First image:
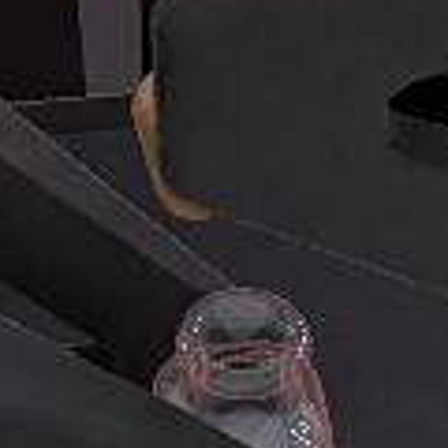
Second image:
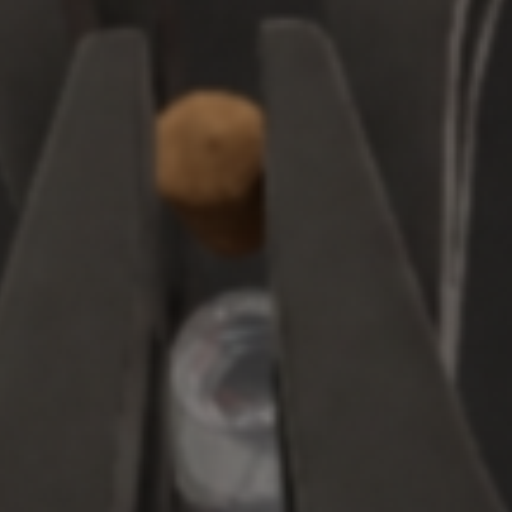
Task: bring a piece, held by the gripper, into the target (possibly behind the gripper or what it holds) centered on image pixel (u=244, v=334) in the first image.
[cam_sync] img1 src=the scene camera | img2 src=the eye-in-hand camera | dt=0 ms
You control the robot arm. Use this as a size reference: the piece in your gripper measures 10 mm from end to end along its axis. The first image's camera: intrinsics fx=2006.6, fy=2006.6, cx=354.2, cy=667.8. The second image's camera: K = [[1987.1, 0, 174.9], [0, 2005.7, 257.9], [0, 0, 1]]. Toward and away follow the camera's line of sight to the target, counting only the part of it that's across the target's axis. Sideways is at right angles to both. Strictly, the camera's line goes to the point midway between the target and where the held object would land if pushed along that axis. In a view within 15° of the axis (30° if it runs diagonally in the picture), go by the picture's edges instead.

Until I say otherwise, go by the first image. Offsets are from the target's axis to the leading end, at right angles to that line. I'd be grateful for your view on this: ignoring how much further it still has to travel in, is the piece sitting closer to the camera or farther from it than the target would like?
farther

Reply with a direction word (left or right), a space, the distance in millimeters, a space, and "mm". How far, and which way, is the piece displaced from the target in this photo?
left 3.3 mm

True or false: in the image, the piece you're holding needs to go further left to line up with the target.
False
